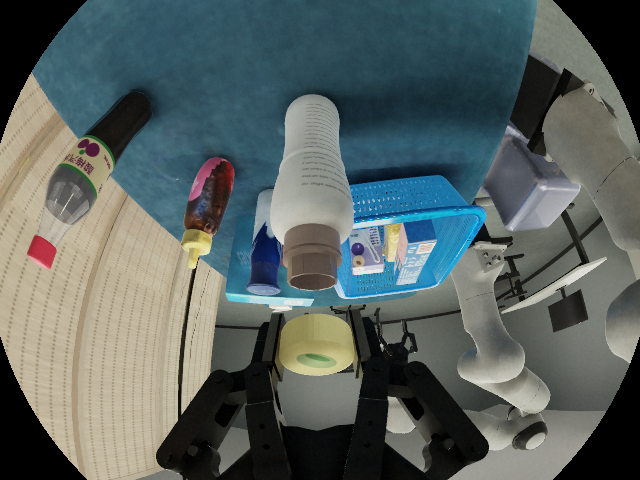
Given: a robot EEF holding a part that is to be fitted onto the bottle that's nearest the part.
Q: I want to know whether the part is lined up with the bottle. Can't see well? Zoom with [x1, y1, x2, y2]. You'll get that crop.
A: [220, 200, 390, 370]
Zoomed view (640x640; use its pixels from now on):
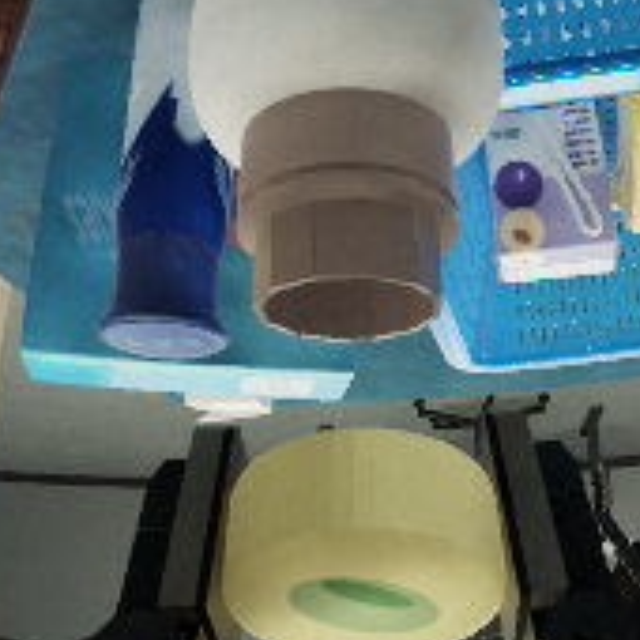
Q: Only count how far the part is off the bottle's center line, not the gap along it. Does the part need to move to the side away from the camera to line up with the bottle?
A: Yes
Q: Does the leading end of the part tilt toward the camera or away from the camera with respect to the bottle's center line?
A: Away
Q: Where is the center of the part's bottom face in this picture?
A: (362, 505)
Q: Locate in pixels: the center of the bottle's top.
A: (349, 311)
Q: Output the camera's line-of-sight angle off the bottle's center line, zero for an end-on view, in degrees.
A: 69.9 degrees
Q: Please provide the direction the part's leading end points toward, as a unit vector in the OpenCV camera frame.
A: [-0.03, -0.53, 0.85]
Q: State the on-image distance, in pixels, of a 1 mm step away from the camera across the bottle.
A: 1.9
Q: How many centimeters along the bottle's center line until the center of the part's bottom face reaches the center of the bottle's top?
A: 3.65 cm
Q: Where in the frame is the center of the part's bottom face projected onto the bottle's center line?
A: (351, 514)
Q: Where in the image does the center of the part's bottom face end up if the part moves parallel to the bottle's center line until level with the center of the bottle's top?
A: (359, 287)
